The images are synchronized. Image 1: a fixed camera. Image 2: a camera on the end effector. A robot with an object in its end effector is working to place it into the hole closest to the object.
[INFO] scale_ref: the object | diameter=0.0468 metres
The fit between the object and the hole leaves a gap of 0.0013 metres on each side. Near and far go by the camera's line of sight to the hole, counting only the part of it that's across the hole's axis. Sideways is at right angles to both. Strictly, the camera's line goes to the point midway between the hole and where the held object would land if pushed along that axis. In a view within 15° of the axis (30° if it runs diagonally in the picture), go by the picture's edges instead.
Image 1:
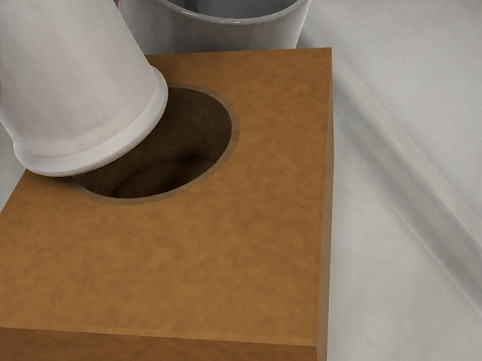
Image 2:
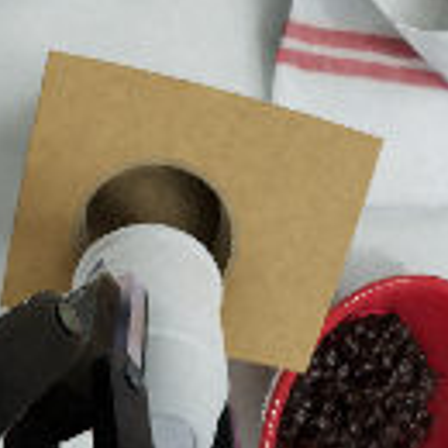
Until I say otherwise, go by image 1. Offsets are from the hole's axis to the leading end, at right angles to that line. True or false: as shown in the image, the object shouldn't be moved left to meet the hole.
True
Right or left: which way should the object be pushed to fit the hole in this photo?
It should be pushed to the right.
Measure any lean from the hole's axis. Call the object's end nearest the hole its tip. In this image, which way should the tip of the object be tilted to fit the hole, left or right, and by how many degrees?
Left, 8 degrees
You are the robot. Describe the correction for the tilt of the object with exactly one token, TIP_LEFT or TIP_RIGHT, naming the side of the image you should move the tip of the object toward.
TIP_LEFT
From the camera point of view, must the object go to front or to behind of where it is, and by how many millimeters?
To front, 6 mm
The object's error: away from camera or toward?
Away from the camera.
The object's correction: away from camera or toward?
Toward the camera.
